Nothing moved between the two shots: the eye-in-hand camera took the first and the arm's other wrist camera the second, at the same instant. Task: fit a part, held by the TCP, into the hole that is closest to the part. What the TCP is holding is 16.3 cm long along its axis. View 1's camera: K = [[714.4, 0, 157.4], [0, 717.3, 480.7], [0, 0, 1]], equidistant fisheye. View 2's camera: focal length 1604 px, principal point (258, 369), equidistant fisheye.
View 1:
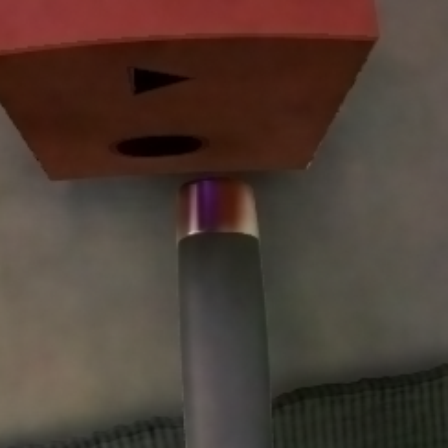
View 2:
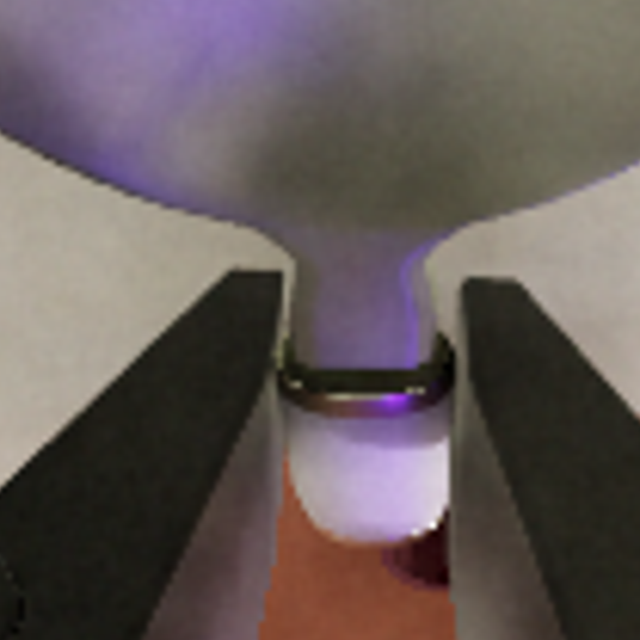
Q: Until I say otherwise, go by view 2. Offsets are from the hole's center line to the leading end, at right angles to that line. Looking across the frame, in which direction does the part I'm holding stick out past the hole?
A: To the left.
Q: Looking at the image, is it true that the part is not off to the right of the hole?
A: Yes
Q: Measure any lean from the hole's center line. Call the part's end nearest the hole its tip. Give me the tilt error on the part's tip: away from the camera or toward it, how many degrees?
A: Away from the camera, 19°
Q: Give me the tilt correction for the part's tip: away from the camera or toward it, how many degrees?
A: Toward the camera, 19°
